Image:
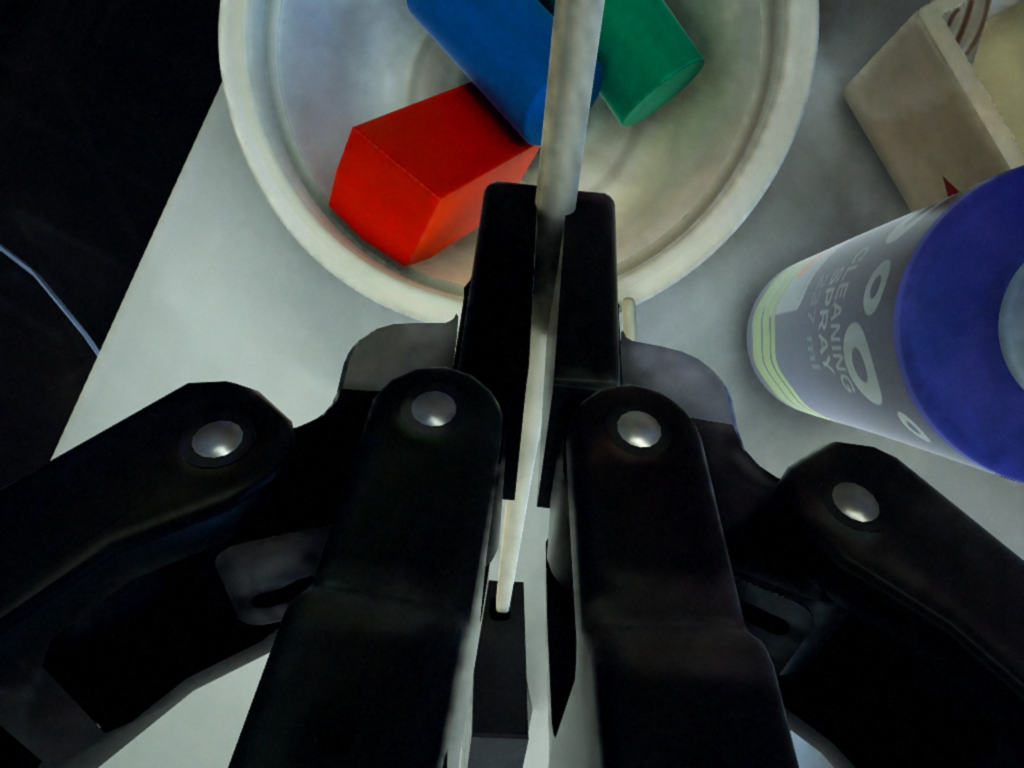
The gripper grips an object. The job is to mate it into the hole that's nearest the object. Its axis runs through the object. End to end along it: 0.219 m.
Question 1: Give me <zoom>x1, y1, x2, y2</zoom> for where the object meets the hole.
<zoom>410, 500, 570, 660</zoom>
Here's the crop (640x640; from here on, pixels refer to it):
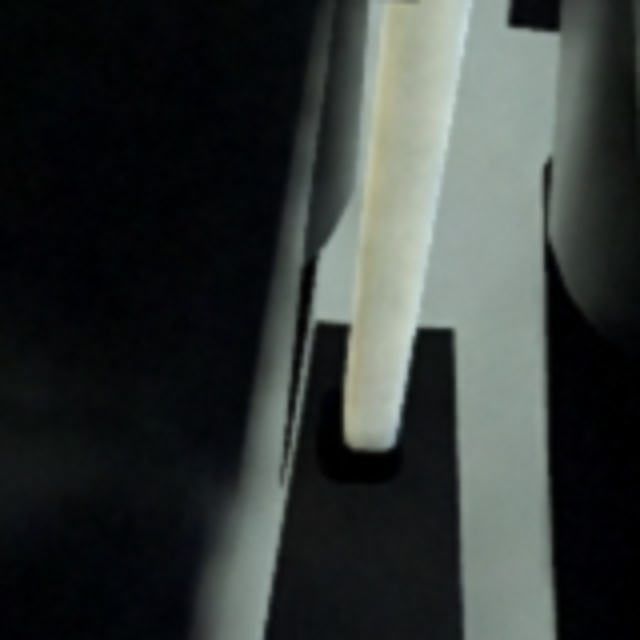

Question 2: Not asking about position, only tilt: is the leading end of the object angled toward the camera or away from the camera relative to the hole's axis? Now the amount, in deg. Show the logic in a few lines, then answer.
Leading end at (371, 408)
30 mm back along its center line: (399, 179)
If it were straight, that would be at (420, 69)
The difference has a component of 100.9 px toward the camera
At about 13.71 px/mm, that's 100.9 / 13.71 = 7.4 mm
Its back end leans asin(7.4 / 30) = 14° that way, so its leading end points away from the camera
Final answer: away, 14 degrees

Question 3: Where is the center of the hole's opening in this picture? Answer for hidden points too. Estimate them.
(360, 436)

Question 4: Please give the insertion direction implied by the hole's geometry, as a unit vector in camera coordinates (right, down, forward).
[-0.10, 0.79, 0.60]

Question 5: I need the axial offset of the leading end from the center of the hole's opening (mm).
3.3 mm

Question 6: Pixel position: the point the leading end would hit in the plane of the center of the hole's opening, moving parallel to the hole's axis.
(366, 442)
